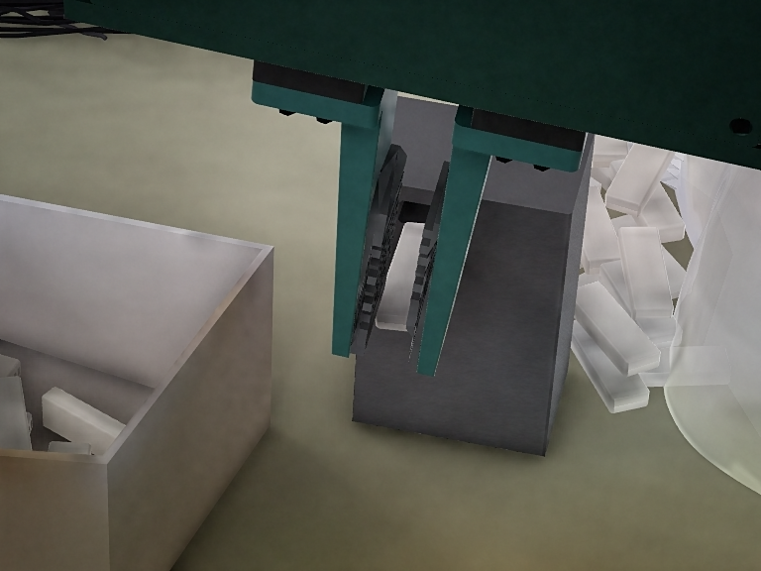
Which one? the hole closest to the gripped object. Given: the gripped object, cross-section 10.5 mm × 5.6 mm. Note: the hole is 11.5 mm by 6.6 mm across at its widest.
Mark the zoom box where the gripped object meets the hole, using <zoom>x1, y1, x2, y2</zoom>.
<zoom>330, 160, 530, 360</zoom>
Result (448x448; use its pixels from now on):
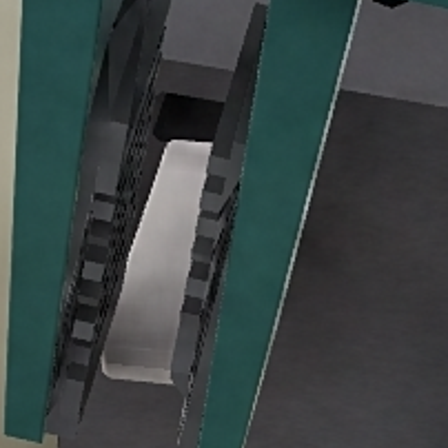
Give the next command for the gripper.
Swing the gripped object's back end 5.6° to the near side, pivoting on its leading end. Twist it 6.8° clockwise, as seen from its back end. Move the gripped object 2 mm left and 3 mm to the near side. Then guide it straight in.
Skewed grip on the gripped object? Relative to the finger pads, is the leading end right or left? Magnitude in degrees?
1.4° right
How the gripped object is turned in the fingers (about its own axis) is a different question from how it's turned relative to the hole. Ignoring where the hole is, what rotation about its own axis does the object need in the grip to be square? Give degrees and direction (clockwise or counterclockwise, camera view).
11.0° clockwise
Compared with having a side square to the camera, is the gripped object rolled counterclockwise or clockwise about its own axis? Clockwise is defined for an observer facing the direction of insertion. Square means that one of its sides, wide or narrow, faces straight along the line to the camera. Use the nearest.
Counterclockwise
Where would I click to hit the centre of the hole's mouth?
[206, 124]
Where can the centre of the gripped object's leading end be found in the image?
[218, 158]
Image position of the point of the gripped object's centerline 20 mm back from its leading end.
[175, 286]
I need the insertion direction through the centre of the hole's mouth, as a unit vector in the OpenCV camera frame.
[0.22, -0.61, 0.76]
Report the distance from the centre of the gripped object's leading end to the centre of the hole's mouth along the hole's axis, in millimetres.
1
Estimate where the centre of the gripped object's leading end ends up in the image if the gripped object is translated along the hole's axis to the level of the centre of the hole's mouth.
[220, 151]
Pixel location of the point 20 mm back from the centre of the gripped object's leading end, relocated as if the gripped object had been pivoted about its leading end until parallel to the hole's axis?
[179, 273]
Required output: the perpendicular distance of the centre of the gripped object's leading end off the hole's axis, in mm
4
